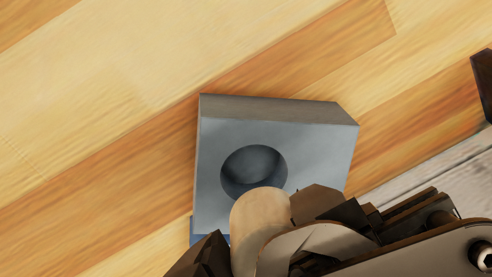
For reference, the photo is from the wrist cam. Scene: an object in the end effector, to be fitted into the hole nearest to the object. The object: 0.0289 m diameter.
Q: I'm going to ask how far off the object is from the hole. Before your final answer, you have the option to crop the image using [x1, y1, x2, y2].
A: [140, 117, 300, 277]
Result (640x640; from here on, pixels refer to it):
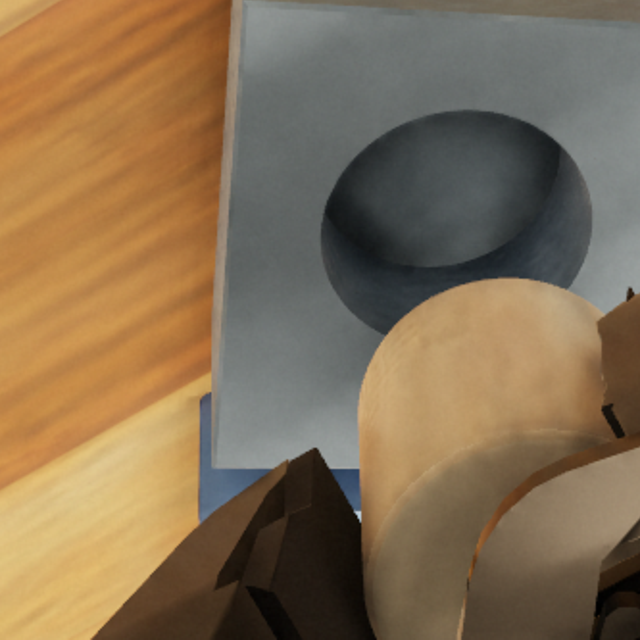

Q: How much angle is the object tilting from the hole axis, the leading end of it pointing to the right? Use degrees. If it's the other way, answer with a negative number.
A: +1.8

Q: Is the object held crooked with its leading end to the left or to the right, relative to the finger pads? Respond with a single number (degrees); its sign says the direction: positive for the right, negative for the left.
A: -0.3

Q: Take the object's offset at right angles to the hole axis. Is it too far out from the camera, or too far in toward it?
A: Too far out from the camera, 4 mm.

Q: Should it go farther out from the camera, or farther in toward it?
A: Farther in toward the camera, 4 mm.

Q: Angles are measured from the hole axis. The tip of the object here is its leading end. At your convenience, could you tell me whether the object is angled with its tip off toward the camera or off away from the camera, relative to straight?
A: Away

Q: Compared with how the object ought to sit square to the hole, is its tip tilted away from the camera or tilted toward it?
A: Away from the camera

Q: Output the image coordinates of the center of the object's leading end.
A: [500, 404]

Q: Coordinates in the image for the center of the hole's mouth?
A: [457, 233]

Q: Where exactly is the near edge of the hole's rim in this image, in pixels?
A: [425, 116]

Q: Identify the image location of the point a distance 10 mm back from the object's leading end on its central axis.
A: [511, 456]

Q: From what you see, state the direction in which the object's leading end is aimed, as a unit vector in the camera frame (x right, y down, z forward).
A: [-0.06, -0.29, 0.95]

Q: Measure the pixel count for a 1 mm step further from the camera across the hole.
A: 7.4

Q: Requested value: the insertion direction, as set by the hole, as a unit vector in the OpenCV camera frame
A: [-0.12, -0.42, 0.90]

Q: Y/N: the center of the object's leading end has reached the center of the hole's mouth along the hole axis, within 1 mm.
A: No

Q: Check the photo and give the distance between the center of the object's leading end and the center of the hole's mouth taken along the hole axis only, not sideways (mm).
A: 27

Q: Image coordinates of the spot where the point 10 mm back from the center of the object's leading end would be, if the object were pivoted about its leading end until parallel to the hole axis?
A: [518, 468]

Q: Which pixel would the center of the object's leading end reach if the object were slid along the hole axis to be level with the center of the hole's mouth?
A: [461, 264]

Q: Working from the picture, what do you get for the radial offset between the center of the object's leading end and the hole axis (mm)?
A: 4
